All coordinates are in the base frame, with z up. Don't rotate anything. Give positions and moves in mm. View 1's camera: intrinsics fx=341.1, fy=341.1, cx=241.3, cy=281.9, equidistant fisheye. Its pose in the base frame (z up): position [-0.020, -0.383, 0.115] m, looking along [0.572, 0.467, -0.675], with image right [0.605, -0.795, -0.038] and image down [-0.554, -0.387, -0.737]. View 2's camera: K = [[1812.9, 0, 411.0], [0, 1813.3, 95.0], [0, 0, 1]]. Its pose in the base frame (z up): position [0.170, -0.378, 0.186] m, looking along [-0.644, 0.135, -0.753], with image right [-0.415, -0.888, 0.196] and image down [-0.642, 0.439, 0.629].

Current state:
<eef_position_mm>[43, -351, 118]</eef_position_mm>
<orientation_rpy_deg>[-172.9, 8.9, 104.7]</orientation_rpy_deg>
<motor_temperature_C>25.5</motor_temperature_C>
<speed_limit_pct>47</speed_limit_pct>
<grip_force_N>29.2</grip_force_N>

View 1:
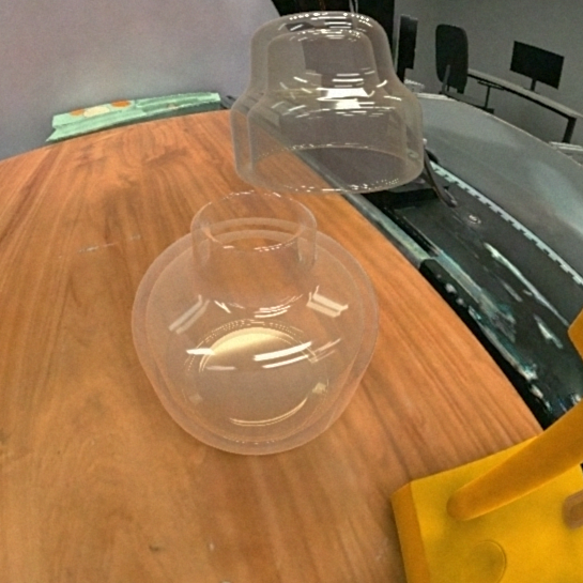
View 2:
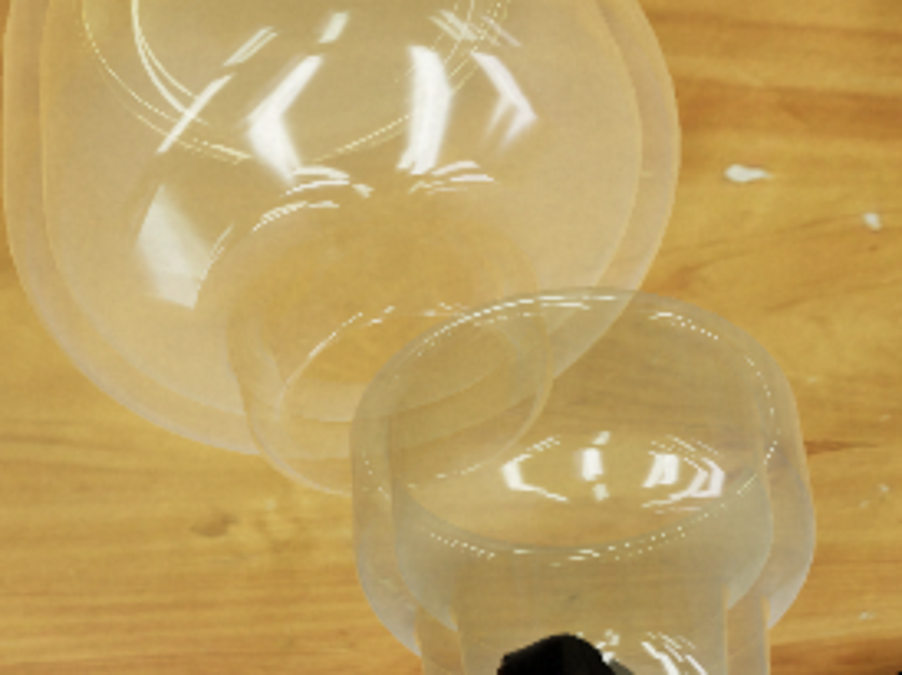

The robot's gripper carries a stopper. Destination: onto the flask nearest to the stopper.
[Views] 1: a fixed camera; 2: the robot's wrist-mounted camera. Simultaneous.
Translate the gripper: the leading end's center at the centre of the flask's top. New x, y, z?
[37, -335, 103]
